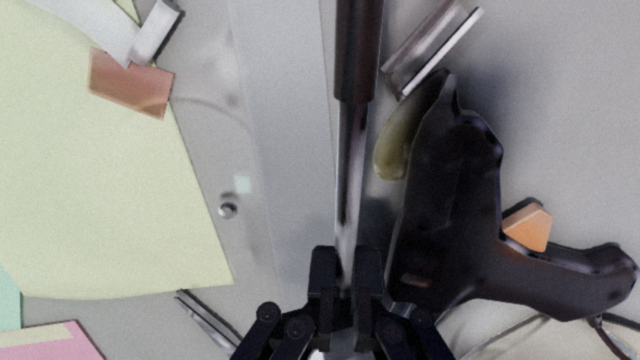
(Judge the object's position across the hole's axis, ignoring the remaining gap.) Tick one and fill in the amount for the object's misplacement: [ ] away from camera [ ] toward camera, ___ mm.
Away from camera, 3.1 mm
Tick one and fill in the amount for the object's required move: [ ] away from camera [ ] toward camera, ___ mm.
Toward camera, 3.1 mm
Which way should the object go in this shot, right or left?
It should go right.
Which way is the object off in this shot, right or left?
It's off to the left.
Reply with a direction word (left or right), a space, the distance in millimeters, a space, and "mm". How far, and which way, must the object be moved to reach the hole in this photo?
right 1.6 mm
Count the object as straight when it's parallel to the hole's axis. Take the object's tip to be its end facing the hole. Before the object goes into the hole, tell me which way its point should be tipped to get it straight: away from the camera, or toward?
Away
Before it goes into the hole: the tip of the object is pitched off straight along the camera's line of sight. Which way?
Toward the lens
